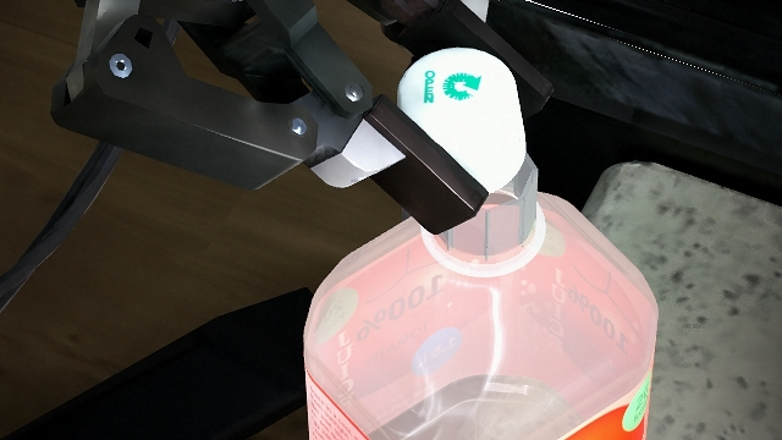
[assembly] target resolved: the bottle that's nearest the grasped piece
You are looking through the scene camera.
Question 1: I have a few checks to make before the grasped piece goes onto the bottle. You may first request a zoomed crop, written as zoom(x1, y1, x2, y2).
zoom(290, 0, 560, 270)
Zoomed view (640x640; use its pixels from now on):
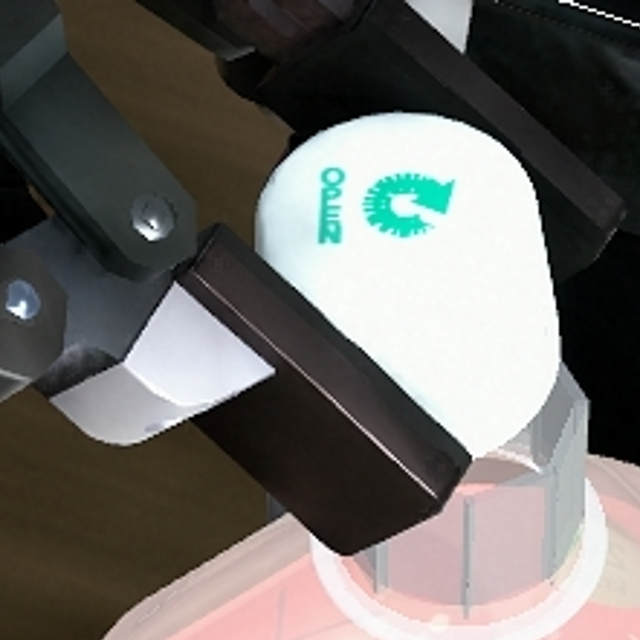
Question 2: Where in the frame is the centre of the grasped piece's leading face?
(408, 356)
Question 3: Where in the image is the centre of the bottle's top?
(462, 407)
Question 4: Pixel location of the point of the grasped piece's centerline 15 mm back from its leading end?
(400, 264)
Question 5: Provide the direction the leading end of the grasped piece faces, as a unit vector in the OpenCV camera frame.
[0.07, 0.63, 0.78]
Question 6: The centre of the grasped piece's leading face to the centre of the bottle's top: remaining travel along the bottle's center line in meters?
0.006 m
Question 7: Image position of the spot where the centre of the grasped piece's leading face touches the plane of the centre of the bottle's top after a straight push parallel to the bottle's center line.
(407, 390)
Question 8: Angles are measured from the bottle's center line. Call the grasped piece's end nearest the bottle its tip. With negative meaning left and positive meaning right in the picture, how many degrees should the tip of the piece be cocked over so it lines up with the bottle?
-4°
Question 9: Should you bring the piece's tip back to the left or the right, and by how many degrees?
The left, 4°
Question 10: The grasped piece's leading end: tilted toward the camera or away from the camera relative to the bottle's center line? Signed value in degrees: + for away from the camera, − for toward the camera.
0
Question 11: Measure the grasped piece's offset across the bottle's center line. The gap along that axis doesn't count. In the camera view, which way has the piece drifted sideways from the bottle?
To the left
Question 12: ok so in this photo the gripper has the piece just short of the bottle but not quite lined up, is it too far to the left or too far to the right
too far to the left
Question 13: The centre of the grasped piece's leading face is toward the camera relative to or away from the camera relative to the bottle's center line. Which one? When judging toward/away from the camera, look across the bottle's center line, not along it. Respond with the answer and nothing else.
away
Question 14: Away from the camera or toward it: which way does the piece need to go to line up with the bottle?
toward
